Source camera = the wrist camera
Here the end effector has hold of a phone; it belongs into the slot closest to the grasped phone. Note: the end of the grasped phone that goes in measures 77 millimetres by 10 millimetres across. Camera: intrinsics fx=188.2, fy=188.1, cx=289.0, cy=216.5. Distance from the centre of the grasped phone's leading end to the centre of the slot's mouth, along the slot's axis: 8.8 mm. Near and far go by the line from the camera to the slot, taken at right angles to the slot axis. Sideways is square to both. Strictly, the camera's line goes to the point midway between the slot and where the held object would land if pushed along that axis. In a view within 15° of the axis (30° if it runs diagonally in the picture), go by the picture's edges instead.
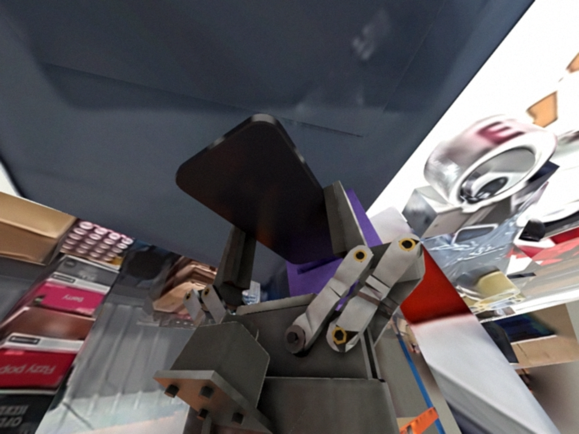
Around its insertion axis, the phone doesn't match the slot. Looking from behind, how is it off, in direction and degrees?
Clockwise by 8°
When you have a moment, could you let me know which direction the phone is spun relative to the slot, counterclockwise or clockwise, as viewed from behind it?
Clockwise
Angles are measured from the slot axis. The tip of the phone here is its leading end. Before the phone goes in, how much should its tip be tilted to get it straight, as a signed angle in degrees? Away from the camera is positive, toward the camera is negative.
-2°
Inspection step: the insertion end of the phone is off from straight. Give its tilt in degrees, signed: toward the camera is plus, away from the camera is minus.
-2°
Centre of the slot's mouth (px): (326, 259)
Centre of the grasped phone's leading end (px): (324, 255)
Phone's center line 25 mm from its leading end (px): (314, 246)
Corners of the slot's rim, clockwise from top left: (296, 266), (356, 242), (360, 250), (297, 275)
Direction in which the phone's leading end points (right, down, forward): [0.51, 0.51, 0.69]
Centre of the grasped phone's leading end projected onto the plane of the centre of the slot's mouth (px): (327, 258)
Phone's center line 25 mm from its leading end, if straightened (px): (314, 245)
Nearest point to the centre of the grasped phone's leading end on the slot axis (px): (323, 256)
